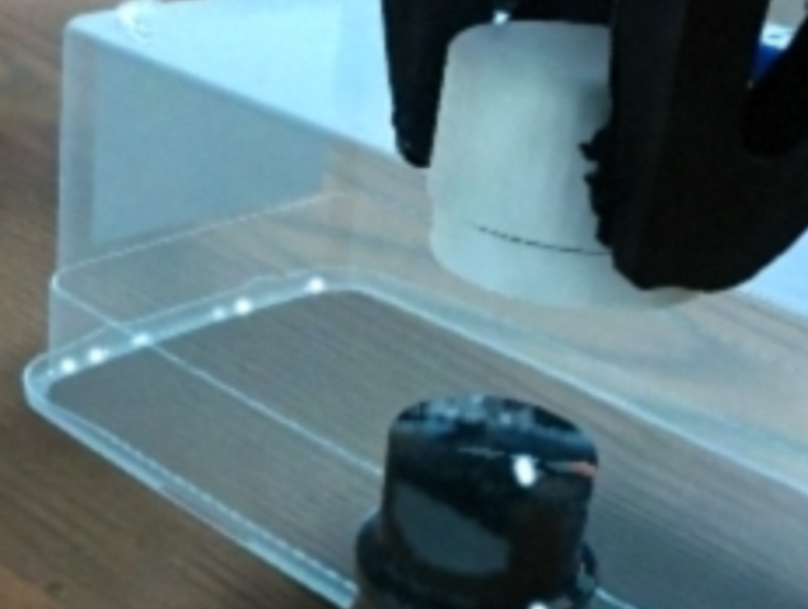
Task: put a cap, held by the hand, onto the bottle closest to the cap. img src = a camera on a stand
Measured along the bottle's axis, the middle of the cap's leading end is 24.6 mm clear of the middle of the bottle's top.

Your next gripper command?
Tilt the cap's tail end 4 degrees toward the camera, pivoting on its leading end. Shift the cap 5.3 mm left and 3.6 mm away from the camera. Then push it straight on.
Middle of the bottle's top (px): (492, 444)
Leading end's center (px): (570, 261)
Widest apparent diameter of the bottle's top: 212 px
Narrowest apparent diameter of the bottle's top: 103 px
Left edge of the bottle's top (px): (387, 428)
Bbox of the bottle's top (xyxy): [387, 394, 597, 501]
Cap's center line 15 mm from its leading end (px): (592, 114)
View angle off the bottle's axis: 61 degrees
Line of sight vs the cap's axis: 72 degrees
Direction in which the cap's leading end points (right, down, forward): [-0.10, 0.89, 0.45]
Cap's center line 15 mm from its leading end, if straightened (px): (594, 117)
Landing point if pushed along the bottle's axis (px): (537, 467)
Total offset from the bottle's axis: 6.4 mm
